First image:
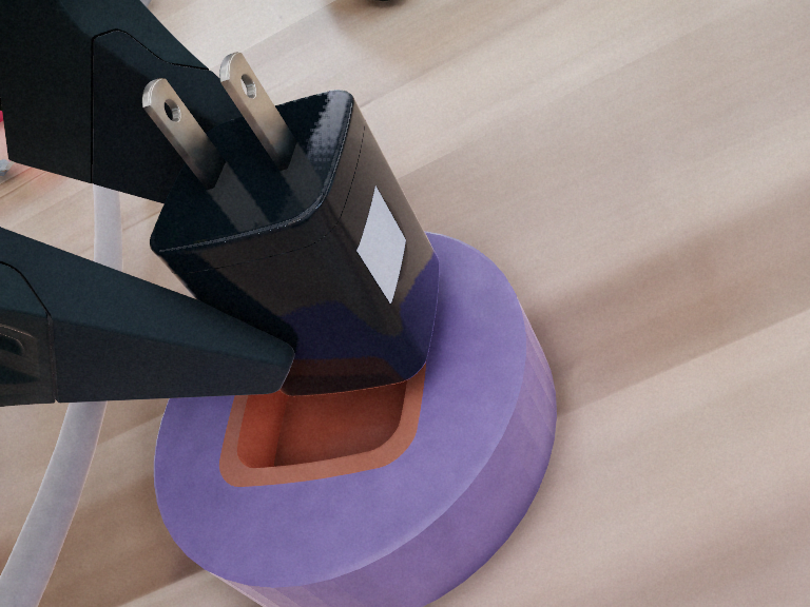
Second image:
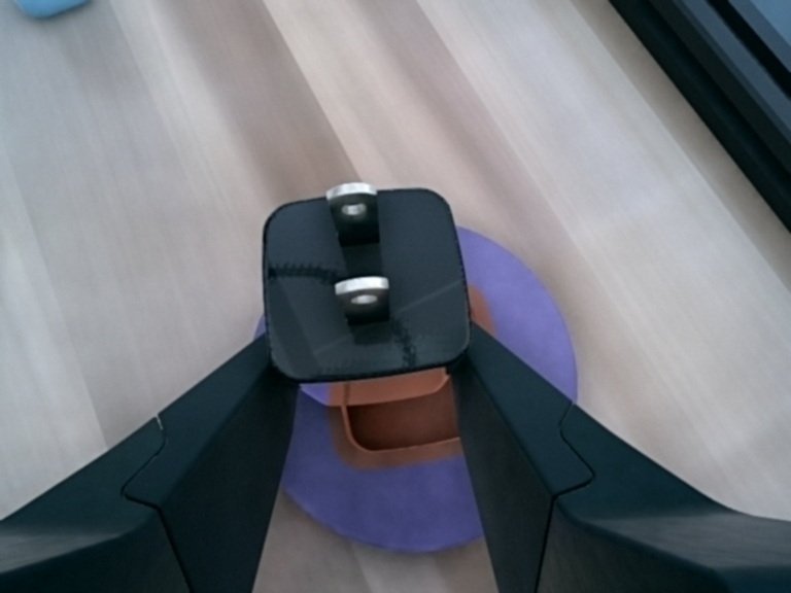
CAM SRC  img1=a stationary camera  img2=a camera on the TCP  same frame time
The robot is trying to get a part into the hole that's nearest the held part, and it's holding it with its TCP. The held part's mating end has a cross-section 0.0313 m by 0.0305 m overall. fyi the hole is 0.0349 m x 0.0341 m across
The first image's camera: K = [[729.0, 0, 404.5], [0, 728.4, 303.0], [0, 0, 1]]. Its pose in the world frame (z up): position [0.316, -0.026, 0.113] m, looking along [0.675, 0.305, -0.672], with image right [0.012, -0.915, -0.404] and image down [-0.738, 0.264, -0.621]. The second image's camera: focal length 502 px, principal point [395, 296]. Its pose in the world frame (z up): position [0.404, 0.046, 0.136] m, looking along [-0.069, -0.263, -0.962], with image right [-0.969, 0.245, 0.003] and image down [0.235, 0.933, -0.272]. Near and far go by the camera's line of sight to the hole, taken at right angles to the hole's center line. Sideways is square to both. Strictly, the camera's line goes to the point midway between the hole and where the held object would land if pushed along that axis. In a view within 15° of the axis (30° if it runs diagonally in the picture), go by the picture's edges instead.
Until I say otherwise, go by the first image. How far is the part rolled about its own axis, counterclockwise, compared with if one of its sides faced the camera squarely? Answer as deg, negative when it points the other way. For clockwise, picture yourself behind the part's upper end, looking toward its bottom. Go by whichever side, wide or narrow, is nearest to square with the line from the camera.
-36
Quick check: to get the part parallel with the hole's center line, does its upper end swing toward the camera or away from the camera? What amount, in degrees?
away, 1°
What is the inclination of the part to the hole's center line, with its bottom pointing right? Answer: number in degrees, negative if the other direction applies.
-1
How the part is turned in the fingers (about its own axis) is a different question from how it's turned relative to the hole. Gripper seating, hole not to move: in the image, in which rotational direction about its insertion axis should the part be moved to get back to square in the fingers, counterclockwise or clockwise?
Clockwise
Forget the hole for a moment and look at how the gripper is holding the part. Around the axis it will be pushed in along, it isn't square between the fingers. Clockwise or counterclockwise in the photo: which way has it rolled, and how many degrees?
counterclockwise, 5 degrees
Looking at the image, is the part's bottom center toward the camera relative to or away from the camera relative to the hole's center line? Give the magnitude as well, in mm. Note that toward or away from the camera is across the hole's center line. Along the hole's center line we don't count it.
away, 1 mm
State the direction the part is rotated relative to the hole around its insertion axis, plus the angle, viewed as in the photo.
clockwise, 2°
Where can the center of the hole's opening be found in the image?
[325, 378]
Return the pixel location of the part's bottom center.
[360, 322]
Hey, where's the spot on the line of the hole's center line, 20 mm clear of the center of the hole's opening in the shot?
[268, 312]
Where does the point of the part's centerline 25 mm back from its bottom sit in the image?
[294, 227]
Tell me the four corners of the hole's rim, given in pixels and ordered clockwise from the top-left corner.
[268, 323], [416, 289], [399, 449], [226, 474]
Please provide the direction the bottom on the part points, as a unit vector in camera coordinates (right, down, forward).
[0.38, 0.63, 0.68]
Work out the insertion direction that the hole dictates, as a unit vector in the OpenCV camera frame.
[0.40, 0.62, 0.67]
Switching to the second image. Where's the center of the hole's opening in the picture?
[412, 370]
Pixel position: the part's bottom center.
[374, 334]
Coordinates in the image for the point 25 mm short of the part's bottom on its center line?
[368, 302]
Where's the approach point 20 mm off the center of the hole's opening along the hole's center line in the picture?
[416, 356]
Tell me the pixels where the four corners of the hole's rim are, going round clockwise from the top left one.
[328, 311], [471, 288], [502, 432], [347, 459]
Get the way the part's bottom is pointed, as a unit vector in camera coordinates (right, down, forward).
[0.00, 0.29, 0.96]
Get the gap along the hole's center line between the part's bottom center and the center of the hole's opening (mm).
5 mm
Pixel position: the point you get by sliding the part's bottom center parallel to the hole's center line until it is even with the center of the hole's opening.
[375, 338]
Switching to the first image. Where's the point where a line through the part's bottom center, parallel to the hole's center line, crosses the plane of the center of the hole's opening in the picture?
[372, 338]
